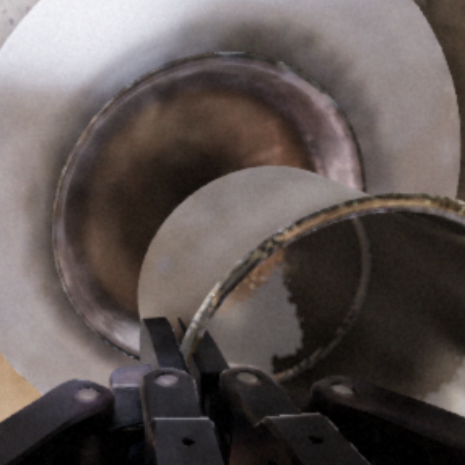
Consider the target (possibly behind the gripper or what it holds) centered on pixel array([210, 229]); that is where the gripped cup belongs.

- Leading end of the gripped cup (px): (252, 285)
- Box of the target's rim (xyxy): [57, 59, 361, 365]
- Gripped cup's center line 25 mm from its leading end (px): (278, 309)
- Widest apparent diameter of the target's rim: 323 px
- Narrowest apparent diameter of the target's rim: 284 px
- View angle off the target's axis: 23 degrees
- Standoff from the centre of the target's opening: 24.5 mm
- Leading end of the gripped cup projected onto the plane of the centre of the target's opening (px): (231, 266)
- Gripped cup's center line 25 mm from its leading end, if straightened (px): (279, 309)

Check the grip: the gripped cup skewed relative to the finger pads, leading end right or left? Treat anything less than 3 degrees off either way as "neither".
neither

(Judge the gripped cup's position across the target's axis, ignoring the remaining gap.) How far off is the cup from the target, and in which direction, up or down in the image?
16.6 mm down

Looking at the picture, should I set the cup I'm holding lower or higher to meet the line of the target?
higher

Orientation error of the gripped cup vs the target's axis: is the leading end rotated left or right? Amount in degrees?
1 degree right
